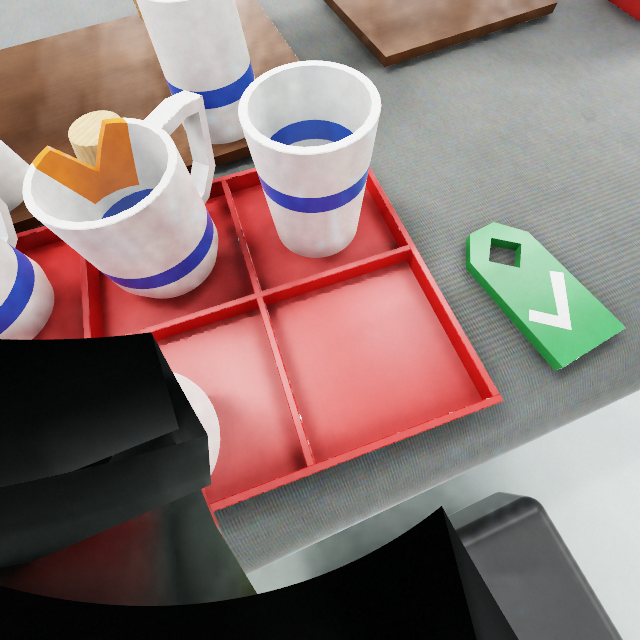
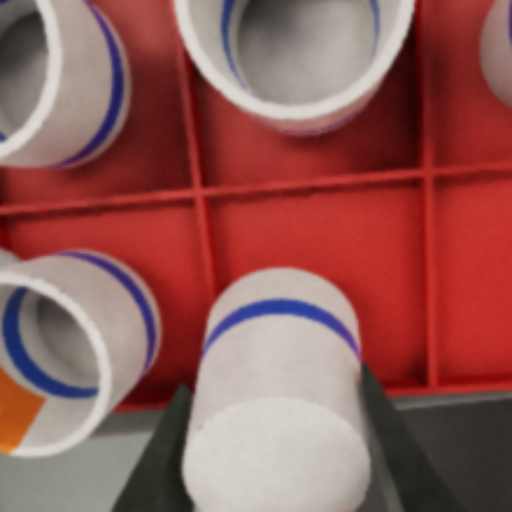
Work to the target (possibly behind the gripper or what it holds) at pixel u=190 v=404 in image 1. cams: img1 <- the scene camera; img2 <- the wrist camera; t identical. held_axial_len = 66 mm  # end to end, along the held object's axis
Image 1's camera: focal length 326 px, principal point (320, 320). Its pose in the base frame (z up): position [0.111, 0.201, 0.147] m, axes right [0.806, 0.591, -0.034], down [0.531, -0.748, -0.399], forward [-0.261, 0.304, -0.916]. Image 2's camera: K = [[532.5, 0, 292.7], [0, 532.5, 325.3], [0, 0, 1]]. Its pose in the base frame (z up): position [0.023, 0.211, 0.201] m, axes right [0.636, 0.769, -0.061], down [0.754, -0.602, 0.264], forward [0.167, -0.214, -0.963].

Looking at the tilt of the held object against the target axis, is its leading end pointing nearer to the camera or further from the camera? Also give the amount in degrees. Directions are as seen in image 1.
Further, 9 deg
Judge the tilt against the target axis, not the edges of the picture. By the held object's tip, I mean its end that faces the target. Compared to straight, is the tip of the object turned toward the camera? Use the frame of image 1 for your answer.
No
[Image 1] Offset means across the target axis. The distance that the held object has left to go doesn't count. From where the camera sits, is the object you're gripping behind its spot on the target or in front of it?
Behind
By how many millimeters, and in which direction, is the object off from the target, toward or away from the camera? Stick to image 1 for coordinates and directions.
5 mm away from the camera
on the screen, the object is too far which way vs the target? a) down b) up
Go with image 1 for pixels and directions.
a
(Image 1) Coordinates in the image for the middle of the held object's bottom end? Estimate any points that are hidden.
(145, 443)
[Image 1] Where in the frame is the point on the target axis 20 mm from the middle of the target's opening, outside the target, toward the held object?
(167, 394)
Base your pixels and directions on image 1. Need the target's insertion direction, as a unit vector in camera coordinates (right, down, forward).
[0.03, 0.40, 0.92]
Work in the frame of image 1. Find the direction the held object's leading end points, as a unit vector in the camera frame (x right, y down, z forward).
[-0.07, 0.21, 0.97]
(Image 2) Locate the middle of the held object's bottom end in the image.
(282, 338)
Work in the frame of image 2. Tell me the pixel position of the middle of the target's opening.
(319, 295)
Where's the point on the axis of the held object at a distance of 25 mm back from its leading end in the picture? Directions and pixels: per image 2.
(281, 378)
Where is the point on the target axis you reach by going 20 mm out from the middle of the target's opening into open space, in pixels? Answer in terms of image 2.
(319, 308)
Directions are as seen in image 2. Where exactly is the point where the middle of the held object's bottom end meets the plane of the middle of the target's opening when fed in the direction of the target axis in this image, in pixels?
(285, 329)
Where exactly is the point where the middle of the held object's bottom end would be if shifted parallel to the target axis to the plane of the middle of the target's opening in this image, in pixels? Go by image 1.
(161, 444)
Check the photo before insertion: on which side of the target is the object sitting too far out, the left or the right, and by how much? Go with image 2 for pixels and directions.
The left, 12 mm
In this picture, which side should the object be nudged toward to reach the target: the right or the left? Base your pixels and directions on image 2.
It should be nudged toward the right.
